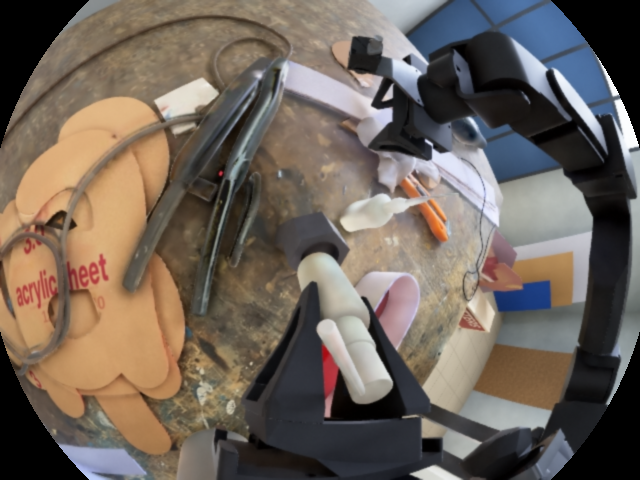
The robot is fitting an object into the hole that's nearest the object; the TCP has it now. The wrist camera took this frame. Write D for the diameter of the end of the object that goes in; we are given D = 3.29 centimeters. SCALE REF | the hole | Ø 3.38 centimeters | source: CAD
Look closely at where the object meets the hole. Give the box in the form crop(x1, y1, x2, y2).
crop(190, 210, 450, 470)
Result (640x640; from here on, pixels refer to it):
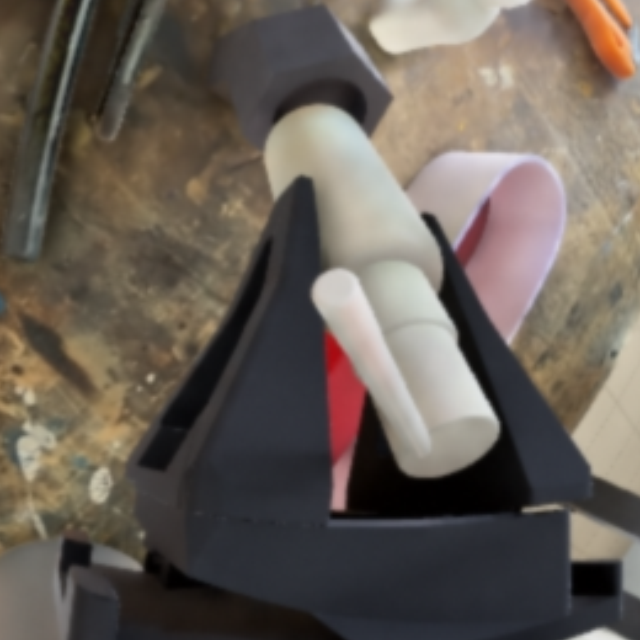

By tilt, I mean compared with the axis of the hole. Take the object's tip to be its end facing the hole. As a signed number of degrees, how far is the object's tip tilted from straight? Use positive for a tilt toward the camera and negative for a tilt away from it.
-19°

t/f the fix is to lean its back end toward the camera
false
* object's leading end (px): (314,149)
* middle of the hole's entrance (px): (320,118)
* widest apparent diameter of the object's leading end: 100 px
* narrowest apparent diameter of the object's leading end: 88 px
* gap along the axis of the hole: 13.3 mm
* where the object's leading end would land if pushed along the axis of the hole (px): (303,124)
